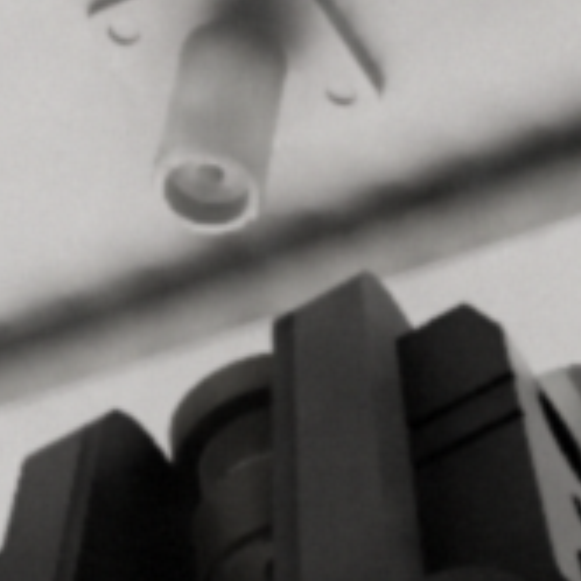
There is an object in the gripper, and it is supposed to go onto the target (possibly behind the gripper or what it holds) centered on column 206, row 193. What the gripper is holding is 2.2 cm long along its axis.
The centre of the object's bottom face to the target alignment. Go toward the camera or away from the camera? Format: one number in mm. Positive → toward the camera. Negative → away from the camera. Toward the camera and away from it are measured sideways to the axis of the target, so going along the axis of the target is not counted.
8
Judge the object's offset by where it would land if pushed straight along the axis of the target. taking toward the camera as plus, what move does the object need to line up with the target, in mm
+8 mm
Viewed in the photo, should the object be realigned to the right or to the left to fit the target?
Left
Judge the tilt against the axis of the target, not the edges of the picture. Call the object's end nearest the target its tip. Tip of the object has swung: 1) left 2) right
1
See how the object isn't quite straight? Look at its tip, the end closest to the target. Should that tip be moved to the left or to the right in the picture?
Right
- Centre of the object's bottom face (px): (272, 422)
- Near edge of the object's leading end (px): (285, 346)
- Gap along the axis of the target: 13 mm
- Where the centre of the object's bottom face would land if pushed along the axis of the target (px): (292, 291)
